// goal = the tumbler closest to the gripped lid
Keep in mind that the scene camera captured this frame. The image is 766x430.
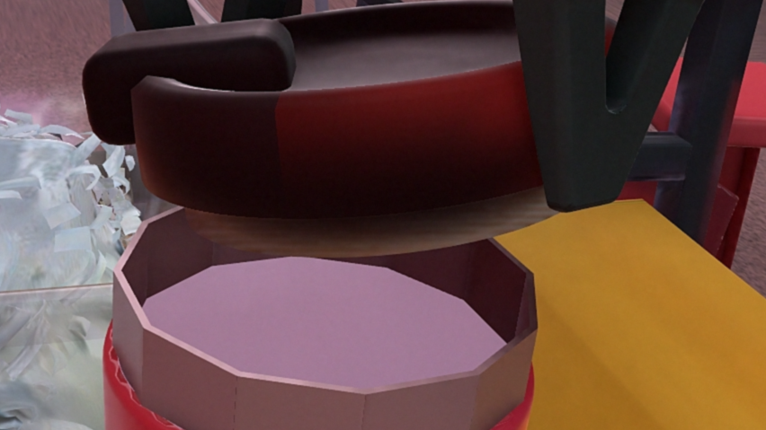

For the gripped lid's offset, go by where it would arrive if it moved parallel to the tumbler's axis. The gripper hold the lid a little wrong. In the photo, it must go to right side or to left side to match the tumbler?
Left side
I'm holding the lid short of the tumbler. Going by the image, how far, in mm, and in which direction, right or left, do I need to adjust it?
8.8 mm, left
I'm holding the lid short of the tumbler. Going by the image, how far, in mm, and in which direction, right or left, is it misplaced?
8.8 mm, right
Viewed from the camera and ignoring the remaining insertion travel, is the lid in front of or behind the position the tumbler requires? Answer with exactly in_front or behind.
behind
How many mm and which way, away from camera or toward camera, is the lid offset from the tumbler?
2.4 mm away from the camera.
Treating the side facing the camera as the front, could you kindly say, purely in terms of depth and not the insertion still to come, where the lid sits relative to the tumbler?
Behind it
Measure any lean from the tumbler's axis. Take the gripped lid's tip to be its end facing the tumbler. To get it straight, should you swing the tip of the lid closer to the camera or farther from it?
farther
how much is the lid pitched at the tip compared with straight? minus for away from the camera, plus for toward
+7.5°
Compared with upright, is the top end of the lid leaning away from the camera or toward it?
away
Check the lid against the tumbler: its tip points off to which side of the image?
Right
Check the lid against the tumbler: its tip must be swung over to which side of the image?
Left
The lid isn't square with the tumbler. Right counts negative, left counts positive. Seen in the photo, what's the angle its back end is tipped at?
12.3°
